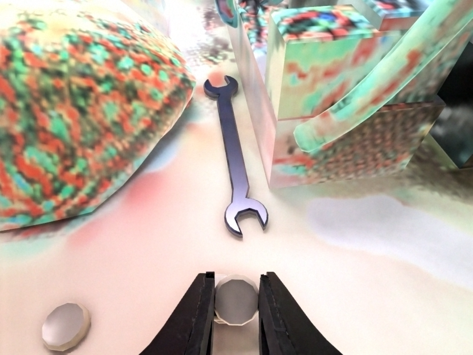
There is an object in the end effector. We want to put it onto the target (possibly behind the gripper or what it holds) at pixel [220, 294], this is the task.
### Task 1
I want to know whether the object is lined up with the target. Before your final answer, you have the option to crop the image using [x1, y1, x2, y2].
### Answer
[150, 215, 290, 355]
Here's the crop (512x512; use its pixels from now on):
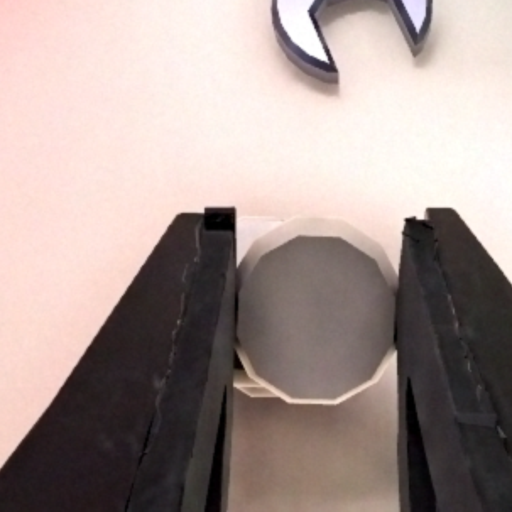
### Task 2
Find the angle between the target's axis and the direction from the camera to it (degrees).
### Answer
18 degrees
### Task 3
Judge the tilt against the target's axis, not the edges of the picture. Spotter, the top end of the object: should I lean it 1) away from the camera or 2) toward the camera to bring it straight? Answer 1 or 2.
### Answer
1
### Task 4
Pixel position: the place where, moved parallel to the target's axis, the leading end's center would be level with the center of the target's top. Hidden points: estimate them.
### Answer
(316, 318)
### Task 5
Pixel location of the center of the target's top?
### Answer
(256, 291)
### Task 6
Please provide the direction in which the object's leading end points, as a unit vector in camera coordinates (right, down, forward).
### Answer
[-0.01, 0.11, 0.99]
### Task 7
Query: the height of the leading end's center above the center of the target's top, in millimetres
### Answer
5.4 mm
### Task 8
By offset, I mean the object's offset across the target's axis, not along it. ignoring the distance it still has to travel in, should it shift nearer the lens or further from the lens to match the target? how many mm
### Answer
further from the lens, 3.3 mm
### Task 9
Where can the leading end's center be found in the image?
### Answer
(315, 301)
